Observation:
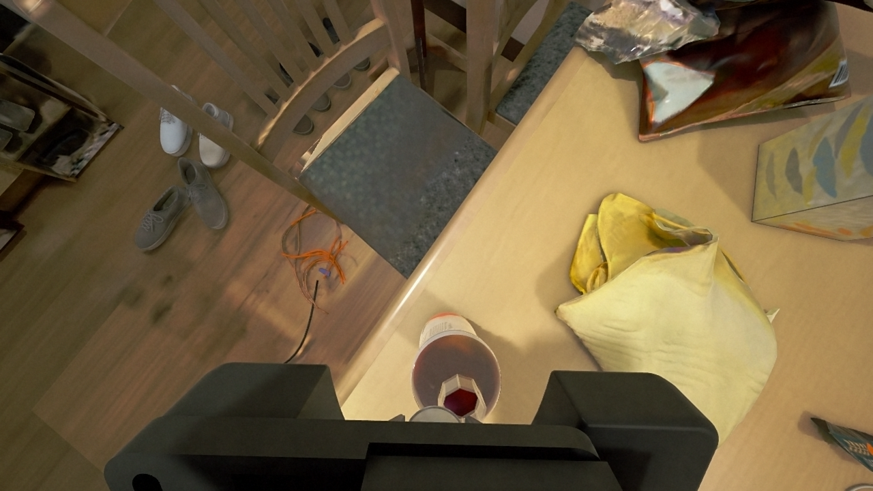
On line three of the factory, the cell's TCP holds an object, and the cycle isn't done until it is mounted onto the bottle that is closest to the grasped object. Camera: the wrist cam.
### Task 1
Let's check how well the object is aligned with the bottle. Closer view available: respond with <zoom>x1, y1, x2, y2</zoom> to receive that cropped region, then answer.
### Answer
<zoom>350, 291, 550, 491</zoom>
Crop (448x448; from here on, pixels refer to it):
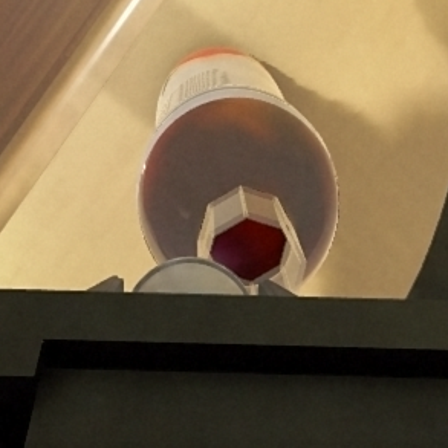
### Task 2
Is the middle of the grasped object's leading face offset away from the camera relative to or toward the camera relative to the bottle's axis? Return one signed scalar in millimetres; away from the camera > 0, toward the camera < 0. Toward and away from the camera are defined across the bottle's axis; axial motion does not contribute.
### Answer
10
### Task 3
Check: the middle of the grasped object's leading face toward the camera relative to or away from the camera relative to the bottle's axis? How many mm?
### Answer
away, 10 mm
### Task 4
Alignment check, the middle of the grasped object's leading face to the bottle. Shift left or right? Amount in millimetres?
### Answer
right, 16 mm
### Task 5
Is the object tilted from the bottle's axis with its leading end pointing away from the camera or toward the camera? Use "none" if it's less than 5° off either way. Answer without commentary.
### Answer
away
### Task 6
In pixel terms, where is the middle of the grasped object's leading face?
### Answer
(189, 333)
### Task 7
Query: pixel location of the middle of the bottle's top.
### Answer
(251, 268)
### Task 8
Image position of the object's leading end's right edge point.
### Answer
(259, 327)
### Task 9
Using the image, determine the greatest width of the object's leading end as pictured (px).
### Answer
160 px
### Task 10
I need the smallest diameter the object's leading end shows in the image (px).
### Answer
140 px
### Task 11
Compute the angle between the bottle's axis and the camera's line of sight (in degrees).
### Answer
22°
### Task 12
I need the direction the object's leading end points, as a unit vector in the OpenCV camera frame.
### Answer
[0.00, 0.25, 0.97]
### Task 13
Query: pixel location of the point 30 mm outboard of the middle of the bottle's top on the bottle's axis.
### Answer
(264, 335)
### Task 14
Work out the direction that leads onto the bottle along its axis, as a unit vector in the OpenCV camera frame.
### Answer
[0.01, 0.13, 0.99]
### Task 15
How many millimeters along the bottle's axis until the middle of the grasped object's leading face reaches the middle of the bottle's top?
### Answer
6 mm
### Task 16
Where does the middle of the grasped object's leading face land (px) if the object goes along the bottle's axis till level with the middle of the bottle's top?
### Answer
(190, 320)
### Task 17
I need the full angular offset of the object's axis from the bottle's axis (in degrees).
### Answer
7°
